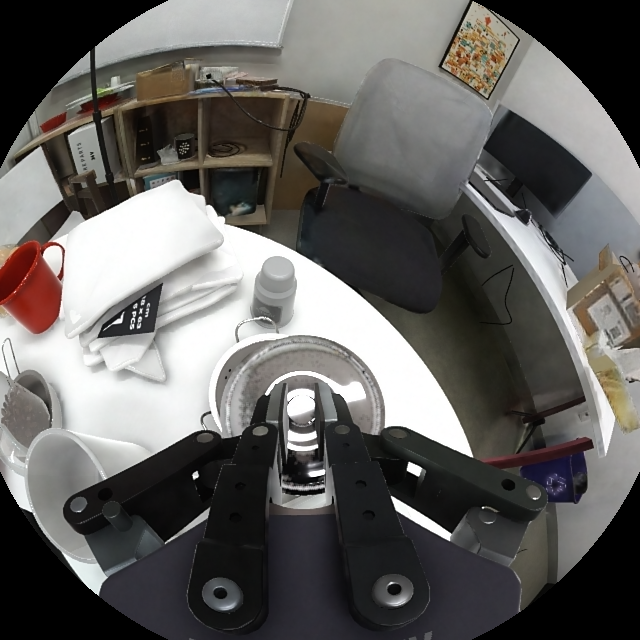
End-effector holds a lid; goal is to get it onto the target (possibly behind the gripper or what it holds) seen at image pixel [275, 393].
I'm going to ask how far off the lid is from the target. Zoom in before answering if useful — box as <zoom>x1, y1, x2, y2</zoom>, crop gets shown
<zoom>130, 250, 480, 600</zoom>
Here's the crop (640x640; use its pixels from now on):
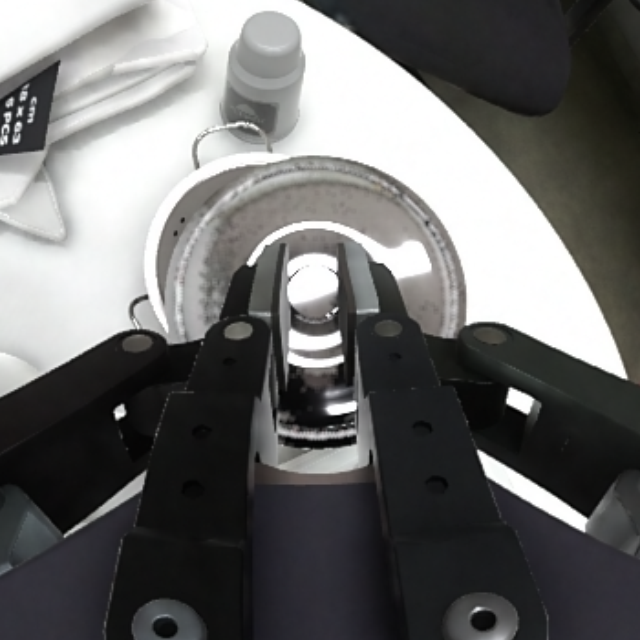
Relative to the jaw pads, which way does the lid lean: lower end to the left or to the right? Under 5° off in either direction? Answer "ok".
ok
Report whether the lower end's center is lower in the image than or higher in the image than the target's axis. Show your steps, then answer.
Lower end at (315, 298), target at (266, 261)
Gap along the axis ≈ 41.8 mm
Pushed straight on, it lands at (297, 313)
Its miss has a component of 49.5 px toward the bottom of the picture
Scale that way ≈ 2.39 px/mm
Offset = 49.5 / 2.39 = 20.7 mm
So: Lower
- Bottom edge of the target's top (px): (260, 384)
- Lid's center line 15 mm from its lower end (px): (315, 293)
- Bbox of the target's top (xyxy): [145, 153, 383, 384]
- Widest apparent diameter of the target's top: 241 px
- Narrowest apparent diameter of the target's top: 229 px
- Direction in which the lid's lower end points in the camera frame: [-0.06, 0.45, 0.89]
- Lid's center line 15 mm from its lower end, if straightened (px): (324, 290)
